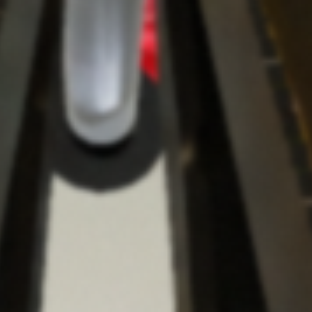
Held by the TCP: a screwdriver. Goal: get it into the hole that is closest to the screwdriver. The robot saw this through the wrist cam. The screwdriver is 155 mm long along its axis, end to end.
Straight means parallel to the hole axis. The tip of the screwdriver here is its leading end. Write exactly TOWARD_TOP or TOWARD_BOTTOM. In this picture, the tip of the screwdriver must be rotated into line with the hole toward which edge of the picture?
TOWARD_TOP

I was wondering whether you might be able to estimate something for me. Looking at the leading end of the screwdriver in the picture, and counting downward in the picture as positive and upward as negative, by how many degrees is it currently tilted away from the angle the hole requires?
+13°

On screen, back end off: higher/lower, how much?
Higher, 13°
